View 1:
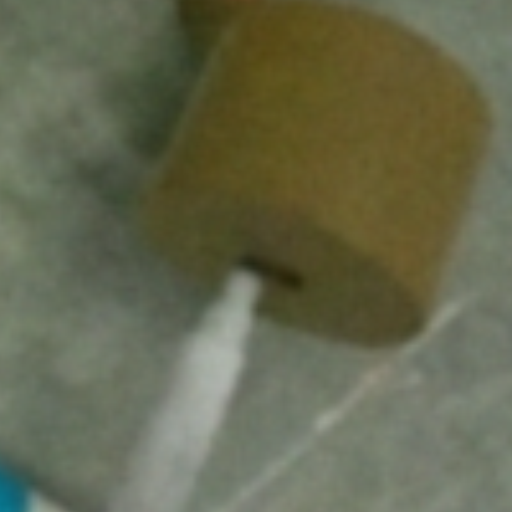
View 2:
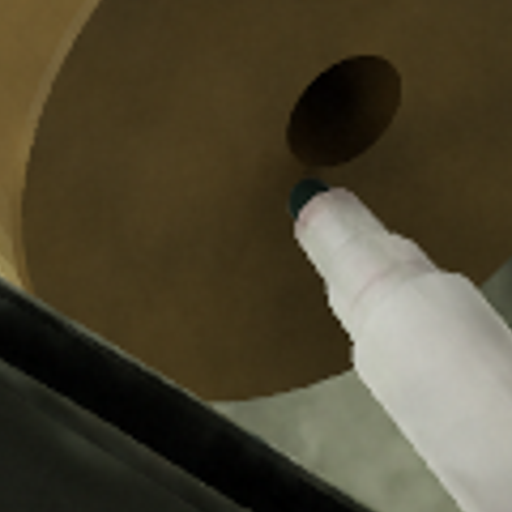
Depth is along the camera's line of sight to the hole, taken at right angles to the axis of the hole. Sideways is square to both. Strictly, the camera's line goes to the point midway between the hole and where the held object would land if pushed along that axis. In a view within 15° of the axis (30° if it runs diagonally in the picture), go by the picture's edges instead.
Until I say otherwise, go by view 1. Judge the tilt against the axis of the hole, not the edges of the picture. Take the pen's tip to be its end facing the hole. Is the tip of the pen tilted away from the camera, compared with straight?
Yes
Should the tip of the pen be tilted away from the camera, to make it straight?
No
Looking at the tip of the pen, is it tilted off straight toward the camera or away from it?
Away
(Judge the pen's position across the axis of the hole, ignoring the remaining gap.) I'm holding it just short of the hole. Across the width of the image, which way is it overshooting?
To the left.
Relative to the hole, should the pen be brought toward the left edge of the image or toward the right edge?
It should be brought toward the right edge.
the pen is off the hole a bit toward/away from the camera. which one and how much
toward, 4 mm
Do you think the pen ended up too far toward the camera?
Yes
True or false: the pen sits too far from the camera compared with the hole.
False
